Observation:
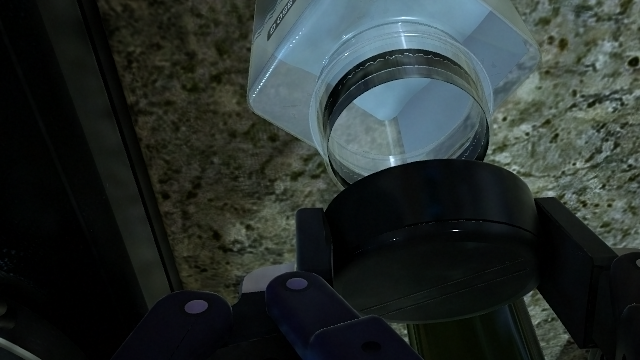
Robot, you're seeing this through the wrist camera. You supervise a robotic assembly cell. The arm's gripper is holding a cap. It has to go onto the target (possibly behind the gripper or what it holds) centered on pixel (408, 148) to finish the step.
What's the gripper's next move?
Swing the cap's tail end 4 degrees to the right and 17 degrees nearer to the camera, pivoting on its leading end. Shift the cap 0.60 cm nearer to the camera. Then guide it straight on.

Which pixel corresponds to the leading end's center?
(425, 217)

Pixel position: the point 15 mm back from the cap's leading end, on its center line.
(433, 269)

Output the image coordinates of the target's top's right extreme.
(494, 127)

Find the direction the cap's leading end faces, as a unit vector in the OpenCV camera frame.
[-0.05, -0.84, 0.54]

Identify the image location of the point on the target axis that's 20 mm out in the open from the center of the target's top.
(419, 194)

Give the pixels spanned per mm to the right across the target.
3.6

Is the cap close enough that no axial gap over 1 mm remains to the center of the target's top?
no

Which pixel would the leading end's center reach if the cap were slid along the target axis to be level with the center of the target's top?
(412, 163)

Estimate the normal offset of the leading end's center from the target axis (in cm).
0.60 cm
